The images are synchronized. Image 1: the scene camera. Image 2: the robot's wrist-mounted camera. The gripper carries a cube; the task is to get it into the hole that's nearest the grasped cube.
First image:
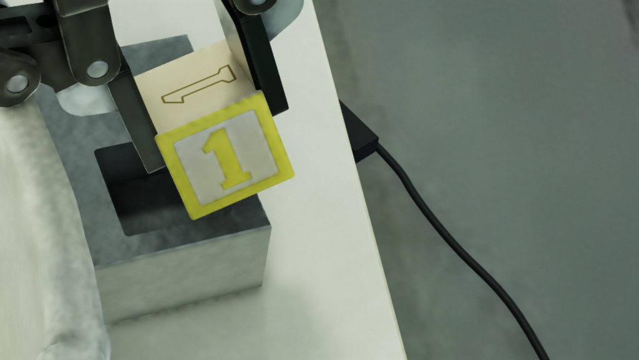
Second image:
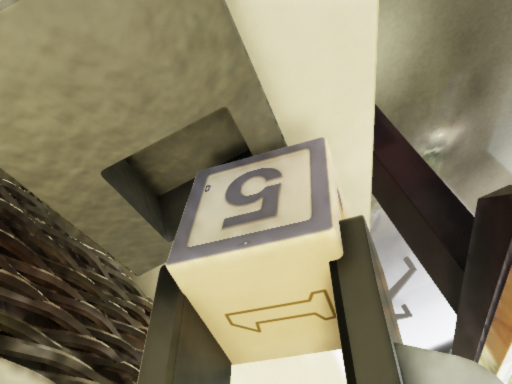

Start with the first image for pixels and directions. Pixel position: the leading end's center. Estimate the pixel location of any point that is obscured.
(230, 168)

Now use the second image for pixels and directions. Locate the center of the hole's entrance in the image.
(194, 182)

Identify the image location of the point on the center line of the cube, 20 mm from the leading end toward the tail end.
(276, 266)

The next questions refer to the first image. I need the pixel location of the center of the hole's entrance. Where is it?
(162, 180)

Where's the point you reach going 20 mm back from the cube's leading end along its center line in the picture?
(207, 112)

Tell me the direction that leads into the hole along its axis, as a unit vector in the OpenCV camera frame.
[-0.12, 0.62, 0.78]

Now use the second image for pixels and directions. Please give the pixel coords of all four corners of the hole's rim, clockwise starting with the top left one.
(97, 172), (225, 105), (271, 190), (168, 243)

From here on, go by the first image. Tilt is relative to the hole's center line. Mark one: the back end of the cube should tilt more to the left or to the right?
right

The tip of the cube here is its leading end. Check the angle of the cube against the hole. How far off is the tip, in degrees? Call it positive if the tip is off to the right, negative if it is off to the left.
+22.5°

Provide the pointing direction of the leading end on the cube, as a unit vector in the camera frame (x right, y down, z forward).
[0.26, 0.73, 0.63]

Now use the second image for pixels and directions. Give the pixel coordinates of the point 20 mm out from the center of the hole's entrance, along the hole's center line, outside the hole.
(214, 246)

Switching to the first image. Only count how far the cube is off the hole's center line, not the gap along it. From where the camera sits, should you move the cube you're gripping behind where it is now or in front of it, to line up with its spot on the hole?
Behind

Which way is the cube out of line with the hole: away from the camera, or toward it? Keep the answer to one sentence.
It is out of line toward the camera.

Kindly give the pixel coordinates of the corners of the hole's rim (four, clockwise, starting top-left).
(92, 149), (197, 127), (234, 212), (125, 237)

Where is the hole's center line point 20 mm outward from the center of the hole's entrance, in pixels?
(166, 134)

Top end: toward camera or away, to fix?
toward

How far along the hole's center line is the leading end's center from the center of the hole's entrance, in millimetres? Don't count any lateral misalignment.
11.1 mm

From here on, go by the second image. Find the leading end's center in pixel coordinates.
(279, 206)

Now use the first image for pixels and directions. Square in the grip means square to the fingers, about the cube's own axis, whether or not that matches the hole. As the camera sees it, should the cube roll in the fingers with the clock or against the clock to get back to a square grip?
against the clock

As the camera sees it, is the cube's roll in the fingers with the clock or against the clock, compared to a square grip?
with the clock

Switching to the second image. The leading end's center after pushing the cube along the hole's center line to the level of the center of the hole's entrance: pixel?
(264, 175)

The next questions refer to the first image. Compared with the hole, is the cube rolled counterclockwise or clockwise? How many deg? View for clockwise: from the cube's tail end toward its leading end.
Clockwise, 2.1°

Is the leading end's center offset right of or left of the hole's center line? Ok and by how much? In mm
Right, 18.1 mm

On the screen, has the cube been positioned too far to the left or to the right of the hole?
It has been positioned too far to the right.

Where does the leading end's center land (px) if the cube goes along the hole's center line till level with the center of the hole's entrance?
(226, 193)
